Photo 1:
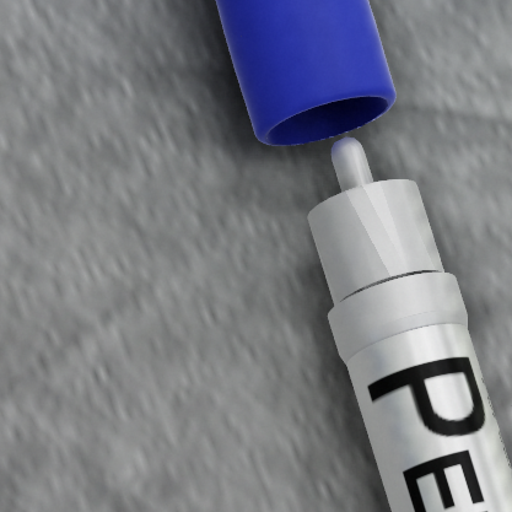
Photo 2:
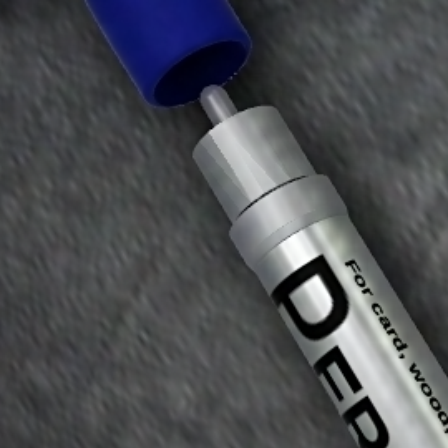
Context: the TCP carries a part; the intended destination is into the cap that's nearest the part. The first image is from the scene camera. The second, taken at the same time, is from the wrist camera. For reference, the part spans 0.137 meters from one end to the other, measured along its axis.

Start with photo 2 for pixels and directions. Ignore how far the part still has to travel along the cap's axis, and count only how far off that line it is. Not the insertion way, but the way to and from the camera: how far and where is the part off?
1.6 mm too close to the camera
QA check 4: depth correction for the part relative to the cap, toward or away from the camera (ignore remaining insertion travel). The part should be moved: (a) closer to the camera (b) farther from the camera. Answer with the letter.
b
